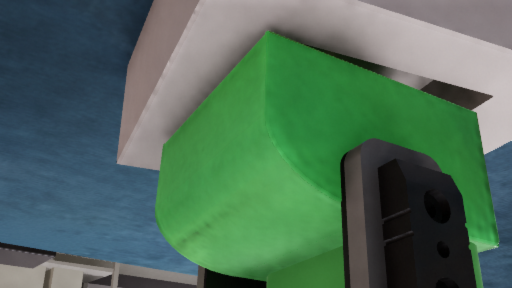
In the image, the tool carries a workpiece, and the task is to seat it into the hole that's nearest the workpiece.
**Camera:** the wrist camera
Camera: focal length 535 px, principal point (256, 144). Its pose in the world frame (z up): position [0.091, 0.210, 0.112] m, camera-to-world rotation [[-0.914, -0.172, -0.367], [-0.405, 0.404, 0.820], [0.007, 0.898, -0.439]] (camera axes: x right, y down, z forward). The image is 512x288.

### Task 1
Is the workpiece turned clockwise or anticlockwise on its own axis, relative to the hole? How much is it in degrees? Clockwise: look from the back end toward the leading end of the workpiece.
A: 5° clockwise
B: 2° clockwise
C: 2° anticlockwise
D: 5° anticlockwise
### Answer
A

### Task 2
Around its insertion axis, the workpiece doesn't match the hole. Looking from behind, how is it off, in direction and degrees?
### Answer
Clockwise by 5°

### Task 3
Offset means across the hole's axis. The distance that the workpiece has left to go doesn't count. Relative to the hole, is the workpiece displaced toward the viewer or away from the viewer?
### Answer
Toward the viewer

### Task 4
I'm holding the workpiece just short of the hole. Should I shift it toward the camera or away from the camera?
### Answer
I should shift it away from the camera.

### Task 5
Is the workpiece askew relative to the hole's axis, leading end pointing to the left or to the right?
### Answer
right

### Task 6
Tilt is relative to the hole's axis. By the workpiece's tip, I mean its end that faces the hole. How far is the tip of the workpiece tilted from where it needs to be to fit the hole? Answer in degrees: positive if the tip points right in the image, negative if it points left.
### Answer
+2°

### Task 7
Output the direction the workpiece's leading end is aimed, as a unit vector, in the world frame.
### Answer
[-0.05, 0.00, -1.00]

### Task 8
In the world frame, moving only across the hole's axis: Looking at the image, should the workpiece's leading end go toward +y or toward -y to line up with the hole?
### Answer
+y

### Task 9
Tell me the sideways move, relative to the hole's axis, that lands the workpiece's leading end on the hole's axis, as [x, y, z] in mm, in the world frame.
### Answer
[-6.5, 2.3, 0.0]

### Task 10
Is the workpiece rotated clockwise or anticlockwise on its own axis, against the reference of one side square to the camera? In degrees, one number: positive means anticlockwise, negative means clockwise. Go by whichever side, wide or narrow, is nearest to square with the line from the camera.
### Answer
-34

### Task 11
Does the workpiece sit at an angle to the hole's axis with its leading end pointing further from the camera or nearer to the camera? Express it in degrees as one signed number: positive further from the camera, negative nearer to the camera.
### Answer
2

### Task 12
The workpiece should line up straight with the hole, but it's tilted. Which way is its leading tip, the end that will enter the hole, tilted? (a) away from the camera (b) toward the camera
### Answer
a

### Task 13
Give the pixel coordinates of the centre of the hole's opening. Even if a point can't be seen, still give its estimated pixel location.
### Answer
(323, 126)

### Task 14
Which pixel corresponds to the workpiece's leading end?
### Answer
(308, 129)

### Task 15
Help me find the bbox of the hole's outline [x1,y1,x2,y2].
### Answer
[182, 34, 494, 182]

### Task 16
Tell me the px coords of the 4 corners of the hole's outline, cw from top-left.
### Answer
(269, 34), (494, 96), (355, 182), (182, 152)

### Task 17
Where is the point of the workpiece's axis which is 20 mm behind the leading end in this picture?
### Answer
(308, 196)

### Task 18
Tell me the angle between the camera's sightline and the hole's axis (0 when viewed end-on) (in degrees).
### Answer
62

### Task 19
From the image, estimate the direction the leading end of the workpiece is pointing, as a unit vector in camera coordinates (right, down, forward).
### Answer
[0.03, -0.89, 0.46]

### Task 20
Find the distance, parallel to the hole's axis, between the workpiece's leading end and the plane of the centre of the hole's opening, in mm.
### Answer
3 mm

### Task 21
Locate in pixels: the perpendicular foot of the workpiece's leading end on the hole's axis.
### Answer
(324, 136)

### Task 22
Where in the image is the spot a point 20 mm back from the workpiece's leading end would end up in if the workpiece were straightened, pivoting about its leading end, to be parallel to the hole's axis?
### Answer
(311, 196)

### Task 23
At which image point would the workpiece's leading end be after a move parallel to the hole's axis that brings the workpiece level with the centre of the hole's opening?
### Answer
(307, 118)
